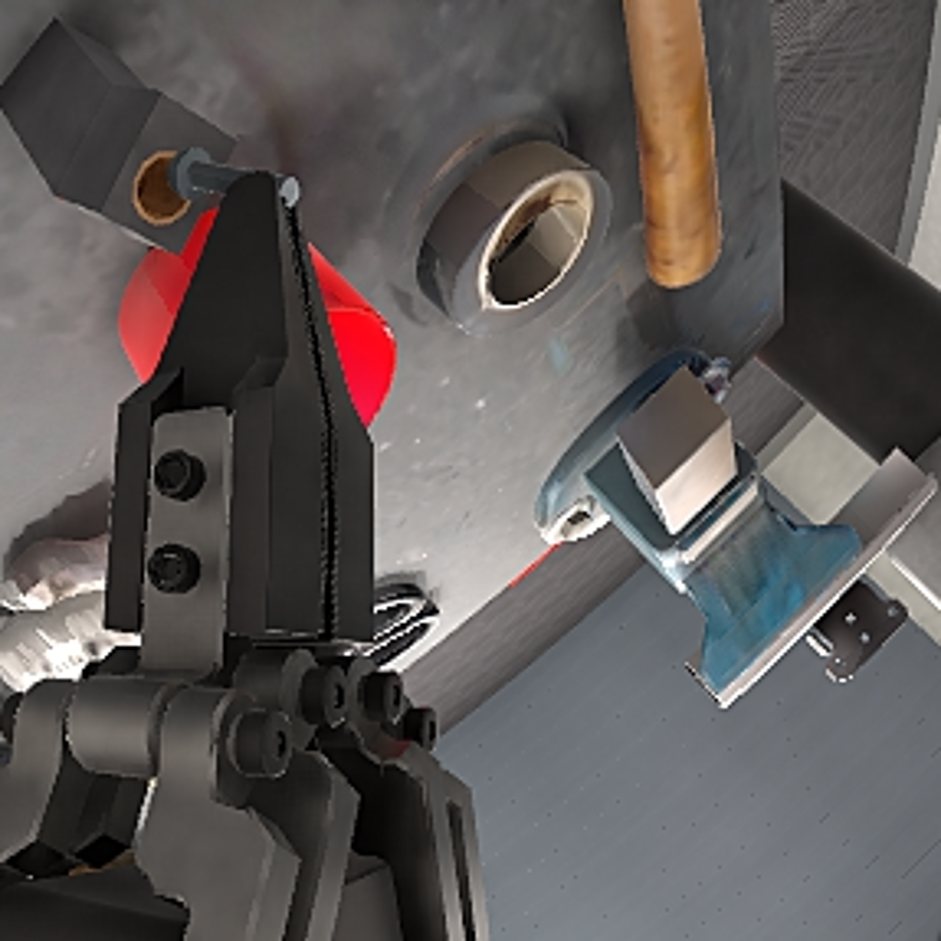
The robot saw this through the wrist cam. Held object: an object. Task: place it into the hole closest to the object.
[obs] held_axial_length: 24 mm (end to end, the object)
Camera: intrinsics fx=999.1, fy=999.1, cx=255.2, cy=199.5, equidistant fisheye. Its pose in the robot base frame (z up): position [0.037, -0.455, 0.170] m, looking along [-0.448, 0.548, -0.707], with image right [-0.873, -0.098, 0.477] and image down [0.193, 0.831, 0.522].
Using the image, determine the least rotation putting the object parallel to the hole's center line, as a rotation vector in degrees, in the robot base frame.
[2, 10, 4]

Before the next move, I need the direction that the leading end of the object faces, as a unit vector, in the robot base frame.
[0.28, 0.32, -0.90]

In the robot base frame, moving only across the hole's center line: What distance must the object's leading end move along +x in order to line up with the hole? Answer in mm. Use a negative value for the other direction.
-1.9

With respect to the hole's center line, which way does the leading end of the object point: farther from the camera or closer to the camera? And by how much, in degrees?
11° closer

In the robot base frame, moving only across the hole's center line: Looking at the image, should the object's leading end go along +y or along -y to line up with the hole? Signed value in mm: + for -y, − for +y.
-4.0

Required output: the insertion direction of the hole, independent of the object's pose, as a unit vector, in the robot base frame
[0.09, 0.37, -0.92]

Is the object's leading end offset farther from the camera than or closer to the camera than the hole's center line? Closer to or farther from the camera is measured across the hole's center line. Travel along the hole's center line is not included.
closer

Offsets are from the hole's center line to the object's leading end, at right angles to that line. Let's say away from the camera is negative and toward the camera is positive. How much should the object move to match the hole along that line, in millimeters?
-3.6 mm

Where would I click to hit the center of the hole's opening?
[164, 188]

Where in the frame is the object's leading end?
[177, 170]

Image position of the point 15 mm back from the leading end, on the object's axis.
[249, 185]

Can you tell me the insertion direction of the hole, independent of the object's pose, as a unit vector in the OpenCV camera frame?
[-0.55, -0.15, 0.82]

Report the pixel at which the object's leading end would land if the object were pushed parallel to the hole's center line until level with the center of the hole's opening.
[150, 163]
